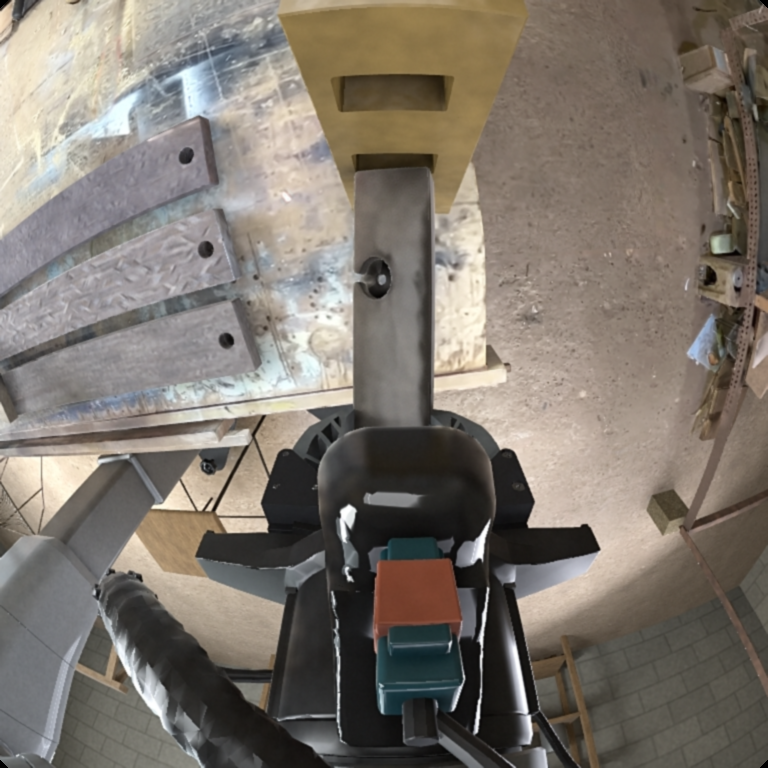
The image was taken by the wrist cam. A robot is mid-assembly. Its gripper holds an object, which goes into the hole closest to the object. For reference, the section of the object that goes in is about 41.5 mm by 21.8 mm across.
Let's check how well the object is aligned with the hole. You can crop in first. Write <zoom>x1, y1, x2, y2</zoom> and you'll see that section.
<zoom>210, 100, 580, 470</zoom>
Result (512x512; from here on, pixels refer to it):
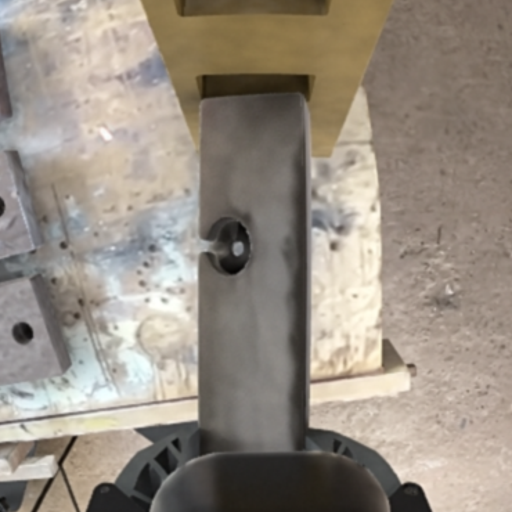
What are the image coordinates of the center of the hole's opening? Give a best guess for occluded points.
[255, 88]
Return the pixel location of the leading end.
[255, 101]
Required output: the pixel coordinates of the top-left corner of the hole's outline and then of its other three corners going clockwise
[194, 75], [316, 74], [310, 102], [201, 102]
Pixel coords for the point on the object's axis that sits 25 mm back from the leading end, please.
[255, 158]
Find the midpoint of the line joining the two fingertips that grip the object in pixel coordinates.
[253, 442]
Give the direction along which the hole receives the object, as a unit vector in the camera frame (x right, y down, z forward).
[0.00, -0.99, -0.12]
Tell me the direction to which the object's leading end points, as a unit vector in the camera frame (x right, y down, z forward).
[0.00, -0.98, -0.18]
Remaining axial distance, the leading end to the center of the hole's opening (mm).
1 mm
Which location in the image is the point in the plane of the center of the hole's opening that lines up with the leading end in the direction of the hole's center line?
[255, 98]
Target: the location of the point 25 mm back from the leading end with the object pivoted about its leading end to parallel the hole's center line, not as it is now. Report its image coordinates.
[255, 157]
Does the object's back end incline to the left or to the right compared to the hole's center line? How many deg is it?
0 degrees
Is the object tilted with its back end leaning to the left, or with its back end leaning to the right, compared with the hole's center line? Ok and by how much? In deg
0 degrees
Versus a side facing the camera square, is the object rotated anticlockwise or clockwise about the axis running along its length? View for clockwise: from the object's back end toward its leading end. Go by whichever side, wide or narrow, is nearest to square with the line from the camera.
Anticlockwise
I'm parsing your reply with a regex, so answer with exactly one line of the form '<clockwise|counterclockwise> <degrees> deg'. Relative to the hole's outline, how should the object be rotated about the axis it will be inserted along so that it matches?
clockwise 12 deg
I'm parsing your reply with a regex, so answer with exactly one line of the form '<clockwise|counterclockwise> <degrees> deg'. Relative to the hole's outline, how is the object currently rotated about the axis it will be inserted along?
counterclockwise 12 deg
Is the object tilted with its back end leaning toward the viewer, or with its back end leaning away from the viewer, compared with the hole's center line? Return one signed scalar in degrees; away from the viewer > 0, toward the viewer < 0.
4
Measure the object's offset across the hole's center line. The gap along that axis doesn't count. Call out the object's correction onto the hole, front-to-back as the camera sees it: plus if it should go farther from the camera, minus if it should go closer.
-10 mm
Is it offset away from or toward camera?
Away
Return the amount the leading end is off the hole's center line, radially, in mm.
10 mm
